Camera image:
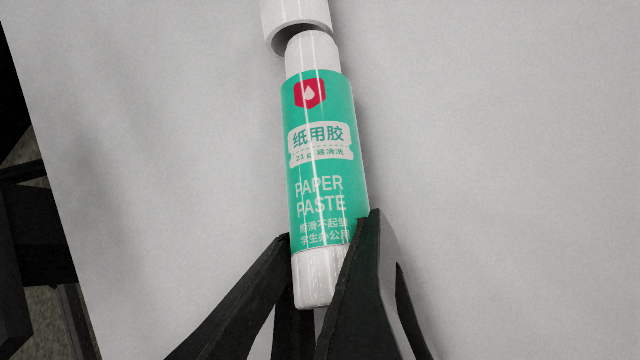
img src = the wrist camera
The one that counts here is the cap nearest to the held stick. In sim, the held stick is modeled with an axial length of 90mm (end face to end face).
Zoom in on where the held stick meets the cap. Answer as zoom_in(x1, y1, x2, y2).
zoom_in(120, 0, 410, 290)
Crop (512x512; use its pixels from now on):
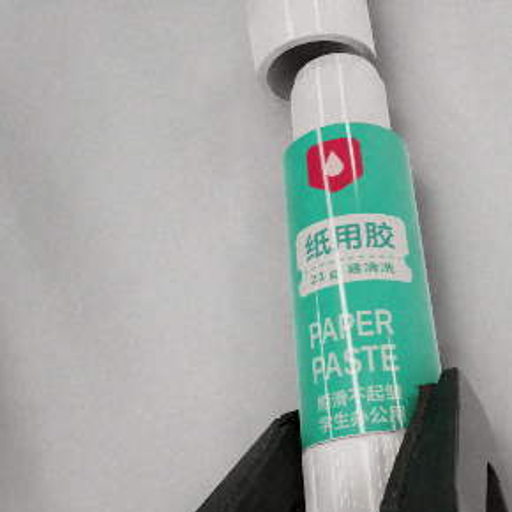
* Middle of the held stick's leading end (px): [336, 84]
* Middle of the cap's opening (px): [317, 74]
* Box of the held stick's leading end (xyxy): [294, 52, 378, 111]
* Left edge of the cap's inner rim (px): [267, 83]
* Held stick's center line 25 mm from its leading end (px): [348, 187]
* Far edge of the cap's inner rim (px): [322, 103]
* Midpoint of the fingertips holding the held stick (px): [375, 418]
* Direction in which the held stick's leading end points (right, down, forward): [-0.10, -0.93, 0.36]
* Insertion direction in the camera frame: [-0.15, -0.95, 0.26]
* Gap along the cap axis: 3 mm
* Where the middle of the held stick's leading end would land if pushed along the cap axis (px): [334, 73]
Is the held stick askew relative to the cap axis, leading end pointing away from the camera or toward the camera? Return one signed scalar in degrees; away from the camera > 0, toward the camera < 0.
6
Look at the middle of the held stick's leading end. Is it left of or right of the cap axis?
Right
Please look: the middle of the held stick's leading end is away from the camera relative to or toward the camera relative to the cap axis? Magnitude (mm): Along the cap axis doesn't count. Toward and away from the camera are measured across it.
0 mm
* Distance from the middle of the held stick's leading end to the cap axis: 4 mm
